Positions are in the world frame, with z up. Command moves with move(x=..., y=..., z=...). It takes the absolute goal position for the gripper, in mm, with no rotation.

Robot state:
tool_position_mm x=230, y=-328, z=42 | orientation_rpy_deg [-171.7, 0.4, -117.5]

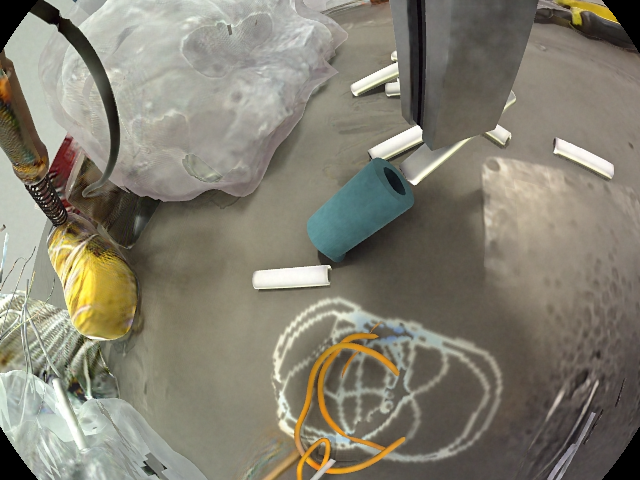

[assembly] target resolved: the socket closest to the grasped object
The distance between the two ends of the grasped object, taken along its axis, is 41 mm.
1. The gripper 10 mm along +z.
move(x=230, y=-328, z=52)
